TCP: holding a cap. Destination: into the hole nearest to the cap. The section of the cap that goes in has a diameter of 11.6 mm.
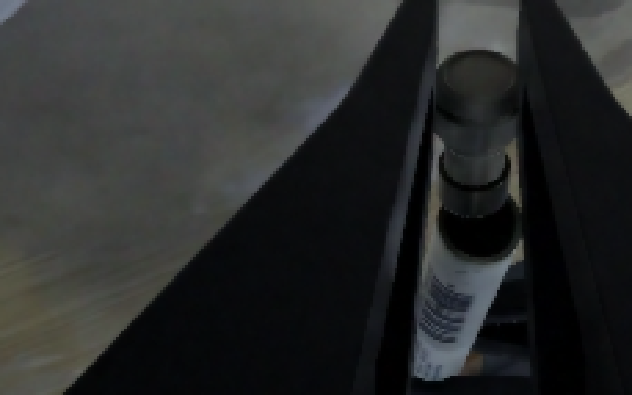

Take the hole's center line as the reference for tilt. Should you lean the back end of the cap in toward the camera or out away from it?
toward
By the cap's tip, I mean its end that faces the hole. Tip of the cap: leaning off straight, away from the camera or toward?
Toward
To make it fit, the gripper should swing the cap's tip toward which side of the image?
Left
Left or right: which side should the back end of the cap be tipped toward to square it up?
Right
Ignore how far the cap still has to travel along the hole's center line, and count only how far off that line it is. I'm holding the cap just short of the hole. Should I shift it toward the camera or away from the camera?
I should shift it toward the camera.
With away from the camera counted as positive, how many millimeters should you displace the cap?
-1.3 mm
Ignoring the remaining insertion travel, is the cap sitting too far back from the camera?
Yes.
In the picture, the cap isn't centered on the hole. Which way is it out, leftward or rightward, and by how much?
Leftward, 2.9 mm
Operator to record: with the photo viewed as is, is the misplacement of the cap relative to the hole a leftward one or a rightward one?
Leftward
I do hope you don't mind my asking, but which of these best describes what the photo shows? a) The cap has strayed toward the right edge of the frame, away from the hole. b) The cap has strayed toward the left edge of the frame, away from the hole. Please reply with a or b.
b
